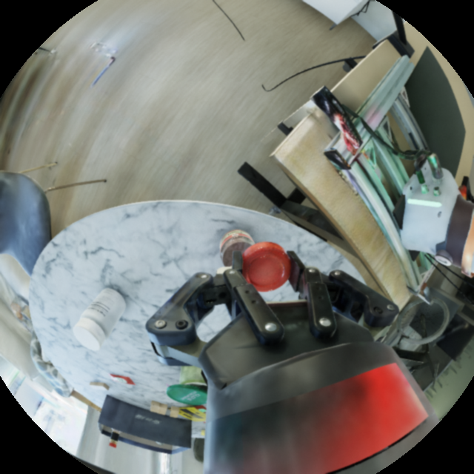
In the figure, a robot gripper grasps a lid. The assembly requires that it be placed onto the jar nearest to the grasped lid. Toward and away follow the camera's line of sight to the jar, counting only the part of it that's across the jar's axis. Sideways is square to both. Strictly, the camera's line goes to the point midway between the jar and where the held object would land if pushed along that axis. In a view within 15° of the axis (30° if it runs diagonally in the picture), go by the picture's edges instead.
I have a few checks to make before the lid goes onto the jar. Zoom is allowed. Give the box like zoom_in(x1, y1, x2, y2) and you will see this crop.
zoom_in(180, 190, 290, 300)
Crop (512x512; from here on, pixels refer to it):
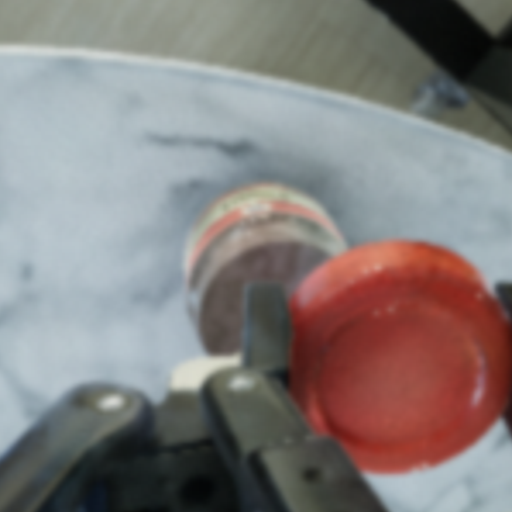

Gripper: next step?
Swing the lid's tail end 8.2° right and 2.9° towards the camera, pivoting on its leading end. Shift the lid 19.5 mm left and 6.0 mm away from the camera. Then slide it straight on.
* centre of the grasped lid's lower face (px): (392, 345)
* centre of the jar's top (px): (281, 320)
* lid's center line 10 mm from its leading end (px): (398, 373)
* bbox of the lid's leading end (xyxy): [277, 239, 503, 437]
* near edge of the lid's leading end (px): (352, 248)
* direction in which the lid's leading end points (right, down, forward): [0.00, -0.38, 0.92]
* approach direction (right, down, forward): [-0.11, -0.28, 0.95]
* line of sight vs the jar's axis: 24.4°
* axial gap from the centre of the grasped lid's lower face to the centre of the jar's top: 44.7 mm
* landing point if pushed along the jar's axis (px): (346, 266)
